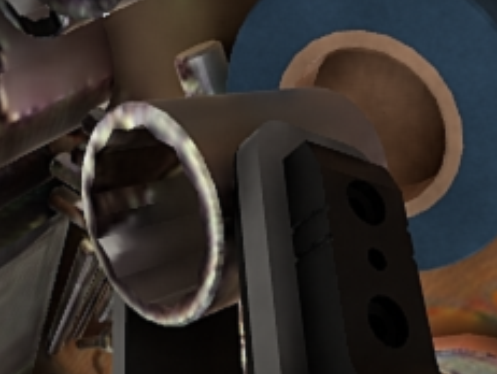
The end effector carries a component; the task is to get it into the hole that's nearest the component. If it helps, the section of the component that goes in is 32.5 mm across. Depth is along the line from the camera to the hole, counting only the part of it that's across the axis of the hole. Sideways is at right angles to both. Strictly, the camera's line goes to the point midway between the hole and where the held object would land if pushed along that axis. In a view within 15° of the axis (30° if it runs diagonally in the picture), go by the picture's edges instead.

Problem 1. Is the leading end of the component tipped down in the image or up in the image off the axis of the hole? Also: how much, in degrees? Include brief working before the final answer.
Leading end at [316, 174]
30 mm back along its center line: [195, 205]
If it were straight, that would be at [225, 255]
The difference has a component of 57.8 px up in the image
At about 6.29 px/mm, that's 57.8 / 6.29 = 9.2 mm
Its rear end leans asin(9.2 / 30) = 18° that way, so its leading end points down in the image
Final answer: Down, 18 degrees
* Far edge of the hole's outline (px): [312, 176]
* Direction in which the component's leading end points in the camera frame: [0.71, -0.23, 0.66]
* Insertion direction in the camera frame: [0.55, -0.50, 0.67]
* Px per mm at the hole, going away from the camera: 4.1
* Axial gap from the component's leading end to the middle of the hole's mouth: 19.5 mm
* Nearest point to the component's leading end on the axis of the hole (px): [317, 172]
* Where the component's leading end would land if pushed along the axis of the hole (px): [361, 134]
